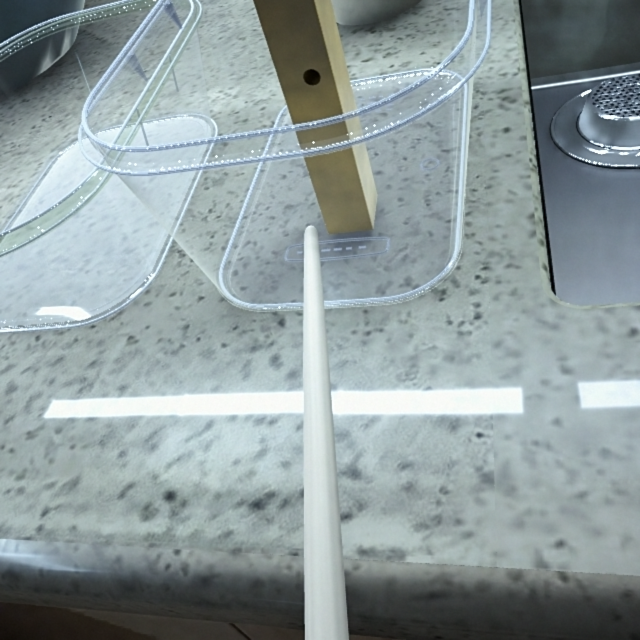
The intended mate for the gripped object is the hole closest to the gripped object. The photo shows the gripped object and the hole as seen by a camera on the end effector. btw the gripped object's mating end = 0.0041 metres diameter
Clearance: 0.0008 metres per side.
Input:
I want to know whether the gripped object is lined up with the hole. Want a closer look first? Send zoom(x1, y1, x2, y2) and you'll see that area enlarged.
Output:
zoom(170, 0, 530, 360)
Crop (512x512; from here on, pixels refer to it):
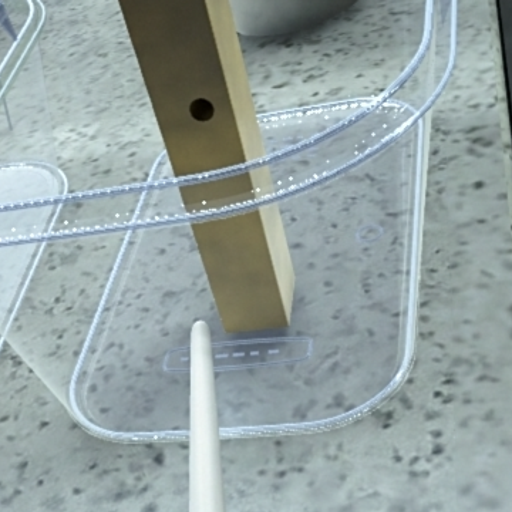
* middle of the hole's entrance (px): (201, 110)
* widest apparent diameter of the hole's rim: 25 px
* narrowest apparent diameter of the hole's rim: 23 px
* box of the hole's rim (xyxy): [189, 98, 214, 121]
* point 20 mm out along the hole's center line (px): (188, 158)
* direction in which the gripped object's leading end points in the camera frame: [-0.03, -0.65, 0.76]
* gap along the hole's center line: 61.9 mm
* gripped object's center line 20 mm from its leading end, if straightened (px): (184, 400)
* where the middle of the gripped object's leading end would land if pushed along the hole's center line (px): (238, 149)
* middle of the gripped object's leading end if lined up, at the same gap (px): (154, 283)
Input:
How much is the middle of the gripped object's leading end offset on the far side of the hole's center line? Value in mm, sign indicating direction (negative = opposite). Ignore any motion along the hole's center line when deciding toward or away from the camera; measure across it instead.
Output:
7.1
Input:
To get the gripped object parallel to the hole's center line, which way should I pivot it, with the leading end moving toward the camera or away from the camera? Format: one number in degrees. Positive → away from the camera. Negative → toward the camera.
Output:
-11
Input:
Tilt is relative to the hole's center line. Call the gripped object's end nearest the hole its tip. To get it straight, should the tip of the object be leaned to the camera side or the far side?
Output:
Lean it 11° to the camera side.
